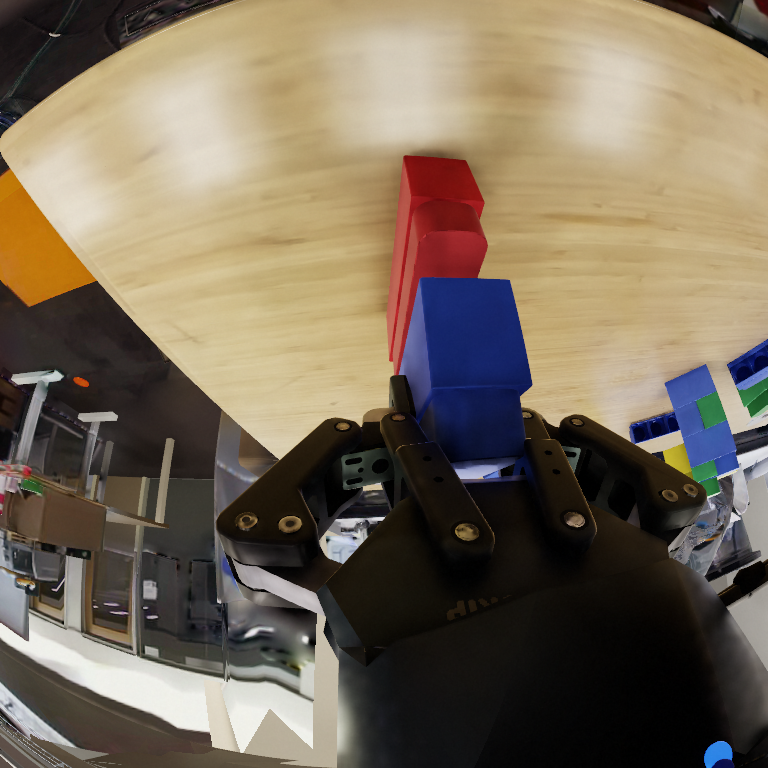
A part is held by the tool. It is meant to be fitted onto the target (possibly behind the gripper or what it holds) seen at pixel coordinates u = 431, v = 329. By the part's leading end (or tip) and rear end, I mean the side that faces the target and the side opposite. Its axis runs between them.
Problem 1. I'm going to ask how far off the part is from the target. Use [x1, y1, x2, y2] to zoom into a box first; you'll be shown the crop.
[280, 140, 680, 540]
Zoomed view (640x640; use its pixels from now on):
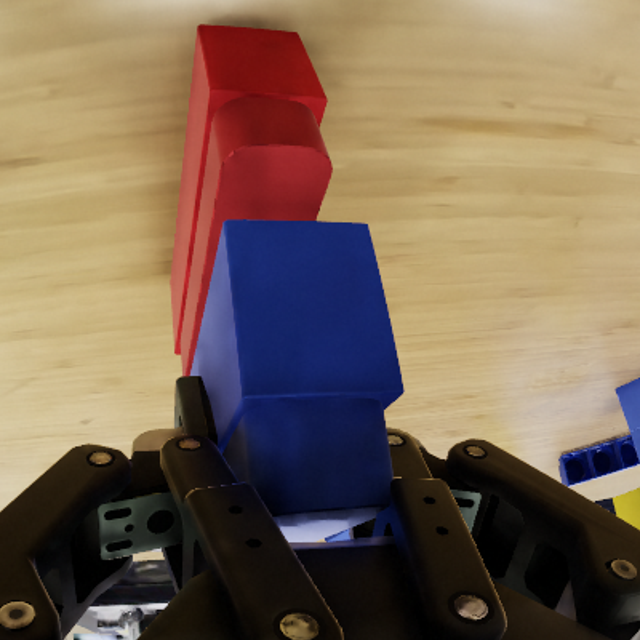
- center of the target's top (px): [242, 302]
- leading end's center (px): [248, 346]
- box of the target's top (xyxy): [180, 142, 342, 397]
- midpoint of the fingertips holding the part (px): [257, 410]
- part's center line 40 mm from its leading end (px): [261, 480]
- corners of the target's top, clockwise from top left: [223, 142], [342, 150], [252, 396], [180, 397]
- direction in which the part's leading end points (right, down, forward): [-0.05, -0.94, 0.34]
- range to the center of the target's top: 18.8 cm
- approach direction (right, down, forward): [-0.05, -0.88, 0.48]
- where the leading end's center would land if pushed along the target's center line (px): [242, 302]
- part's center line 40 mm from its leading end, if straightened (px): [264, 473]

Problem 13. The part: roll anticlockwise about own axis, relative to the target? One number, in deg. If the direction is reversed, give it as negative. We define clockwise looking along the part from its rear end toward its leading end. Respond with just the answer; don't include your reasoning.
1

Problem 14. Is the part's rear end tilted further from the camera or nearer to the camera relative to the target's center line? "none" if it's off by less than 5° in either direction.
further

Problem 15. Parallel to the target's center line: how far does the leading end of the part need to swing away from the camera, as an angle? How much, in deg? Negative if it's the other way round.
9

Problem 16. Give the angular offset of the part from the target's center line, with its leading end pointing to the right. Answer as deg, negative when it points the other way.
1

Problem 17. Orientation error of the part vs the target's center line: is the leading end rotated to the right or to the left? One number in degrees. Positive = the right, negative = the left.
1

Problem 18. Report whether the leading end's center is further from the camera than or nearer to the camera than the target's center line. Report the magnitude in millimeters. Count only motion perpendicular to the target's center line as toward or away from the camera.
0 mm
